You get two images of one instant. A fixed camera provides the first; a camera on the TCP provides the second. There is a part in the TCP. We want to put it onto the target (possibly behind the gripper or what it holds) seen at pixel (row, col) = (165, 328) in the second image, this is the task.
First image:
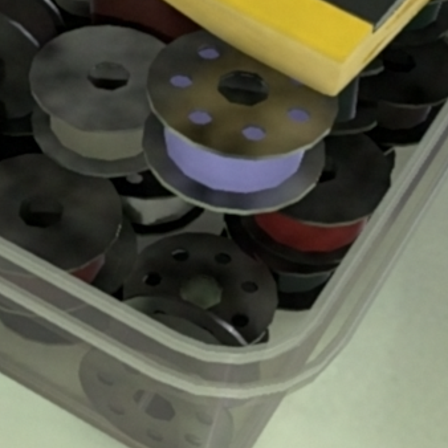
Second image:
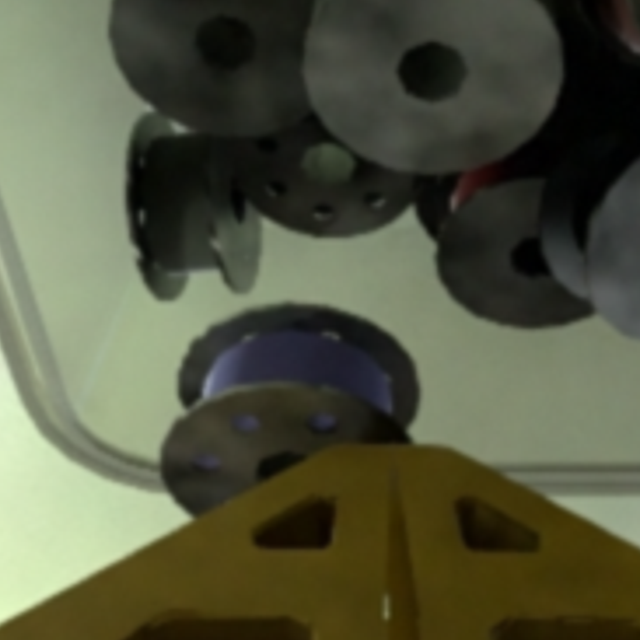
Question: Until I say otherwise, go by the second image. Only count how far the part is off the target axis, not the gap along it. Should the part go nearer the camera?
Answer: Yes
